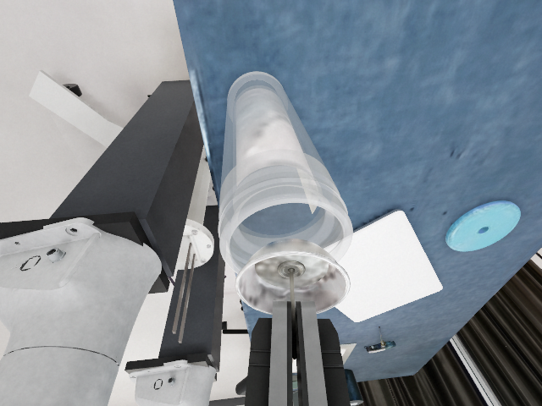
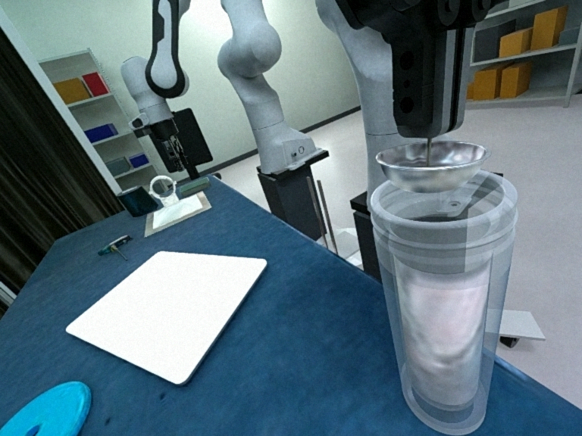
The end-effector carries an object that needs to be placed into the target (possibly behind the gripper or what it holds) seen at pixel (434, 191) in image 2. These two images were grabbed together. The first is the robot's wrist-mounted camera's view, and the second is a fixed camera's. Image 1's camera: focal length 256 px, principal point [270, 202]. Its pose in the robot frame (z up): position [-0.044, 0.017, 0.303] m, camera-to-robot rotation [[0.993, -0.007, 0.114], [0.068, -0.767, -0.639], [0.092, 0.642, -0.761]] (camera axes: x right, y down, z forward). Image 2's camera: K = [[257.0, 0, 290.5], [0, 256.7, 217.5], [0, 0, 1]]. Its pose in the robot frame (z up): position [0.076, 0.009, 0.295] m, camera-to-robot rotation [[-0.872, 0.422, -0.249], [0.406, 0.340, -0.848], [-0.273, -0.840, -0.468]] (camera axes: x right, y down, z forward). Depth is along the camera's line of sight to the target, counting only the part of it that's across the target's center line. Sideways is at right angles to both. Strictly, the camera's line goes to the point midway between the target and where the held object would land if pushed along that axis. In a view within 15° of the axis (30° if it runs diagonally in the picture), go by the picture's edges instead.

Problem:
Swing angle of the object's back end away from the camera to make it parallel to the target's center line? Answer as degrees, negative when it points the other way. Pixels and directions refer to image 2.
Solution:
-5
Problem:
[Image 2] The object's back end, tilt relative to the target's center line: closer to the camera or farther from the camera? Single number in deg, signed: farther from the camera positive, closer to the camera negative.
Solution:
5
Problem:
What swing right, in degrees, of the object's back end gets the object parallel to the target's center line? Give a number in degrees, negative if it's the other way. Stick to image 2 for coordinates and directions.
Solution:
-5
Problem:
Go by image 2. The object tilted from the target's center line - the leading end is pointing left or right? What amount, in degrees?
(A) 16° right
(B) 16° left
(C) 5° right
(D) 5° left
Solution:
D
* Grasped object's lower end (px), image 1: [291, 260]
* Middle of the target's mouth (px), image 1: [287, 247]
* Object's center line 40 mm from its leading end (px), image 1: [294, 356]
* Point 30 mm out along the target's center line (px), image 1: [298, 309]
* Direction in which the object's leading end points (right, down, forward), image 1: [0.03, -0.64, 0.77]
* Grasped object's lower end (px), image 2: [426, 182]
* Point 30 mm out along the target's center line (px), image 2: [434, 131]
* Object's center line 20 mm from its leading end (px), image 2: [429, 141]
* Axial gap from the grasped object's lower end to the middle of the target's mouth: 4.8 mm
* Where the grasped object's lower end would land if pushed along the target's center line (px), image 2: [426, 191]
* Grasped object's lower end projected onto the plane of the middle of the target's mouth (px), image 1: [289, 252]
